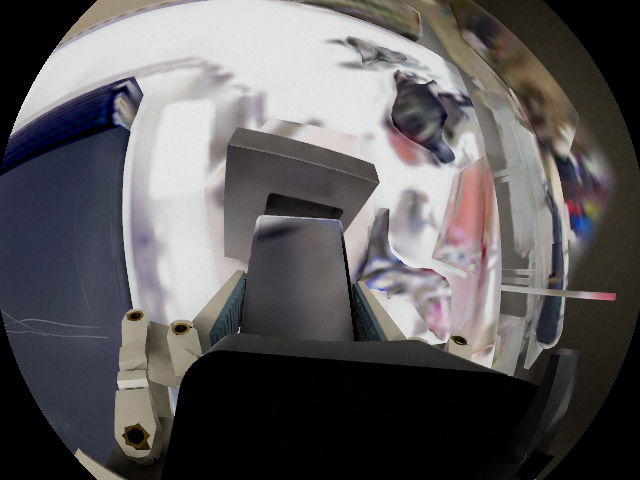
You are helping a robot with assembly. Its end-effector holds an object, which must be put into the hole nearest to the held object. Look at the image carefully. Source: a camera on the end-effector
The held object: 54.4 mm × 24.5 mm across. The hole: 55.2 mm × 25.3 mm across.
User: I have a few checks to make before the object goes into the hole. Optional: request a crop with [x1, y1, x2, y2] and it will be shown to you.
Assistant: [160, 110, 430, 380]
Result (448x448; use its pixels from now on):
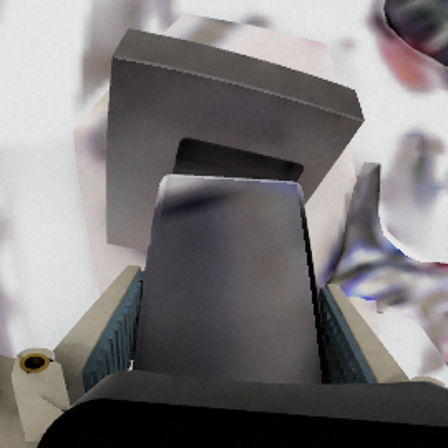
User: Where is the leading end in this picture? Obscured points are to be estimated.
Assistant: (230, 196)
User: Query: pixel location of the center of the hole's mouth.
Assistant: (237, 170)
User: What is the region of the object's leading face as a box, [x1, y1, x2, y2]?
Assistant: [163, 172, 300, 218]
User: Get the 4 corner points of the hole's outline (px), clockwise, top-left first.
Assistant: (180, 136), (306, 165), (285, 199), (171, 176)
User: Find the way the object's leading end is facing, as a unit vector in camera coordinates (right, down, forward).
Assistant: [-0.05, -0.76, 0.64]
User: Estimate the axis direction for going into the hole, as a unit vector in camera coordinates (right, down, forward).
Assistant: [-0.02, -0.81, 0.58]
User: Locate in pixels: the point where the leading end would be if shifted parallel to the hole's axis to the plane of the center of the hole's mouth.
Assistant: (232, 164)
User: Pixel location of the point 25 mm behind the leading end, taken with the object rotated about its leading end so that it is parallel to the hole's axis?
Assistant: (227, 250)
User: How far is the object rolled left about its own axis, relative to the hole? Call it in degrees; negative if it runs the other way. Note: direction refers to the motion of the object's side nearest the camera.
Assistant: 11.6
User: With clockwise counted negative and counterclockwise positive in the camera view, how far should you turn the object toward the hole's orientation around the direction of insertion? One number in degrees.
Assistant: -11.6°
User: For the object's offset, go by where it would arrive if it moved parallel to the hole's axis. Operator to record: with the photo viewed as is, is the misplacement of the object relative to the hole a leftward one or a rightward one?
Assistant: Leftward
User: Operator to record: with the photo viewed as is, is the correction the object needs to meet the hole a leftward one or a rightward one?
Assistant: Rightward
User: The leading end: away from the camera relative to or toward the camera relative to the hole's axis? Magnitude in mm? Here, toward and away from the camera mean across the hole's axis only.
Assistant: 4 mm toward
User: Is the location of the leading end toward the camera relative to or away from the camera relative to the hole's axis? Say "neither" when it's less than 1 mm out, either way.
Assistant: toward
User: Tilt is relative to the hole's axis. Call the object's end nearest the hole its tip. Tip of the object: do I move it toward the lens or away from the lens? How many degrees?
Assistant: Toward the lens, 4.6°
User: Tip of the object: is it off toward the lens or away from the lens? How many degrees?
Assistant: Away from the lens, 4.6°
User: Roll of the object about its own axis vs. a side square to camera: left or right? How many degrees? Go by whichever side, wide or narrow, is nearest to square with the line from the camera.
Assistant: 3.1° right
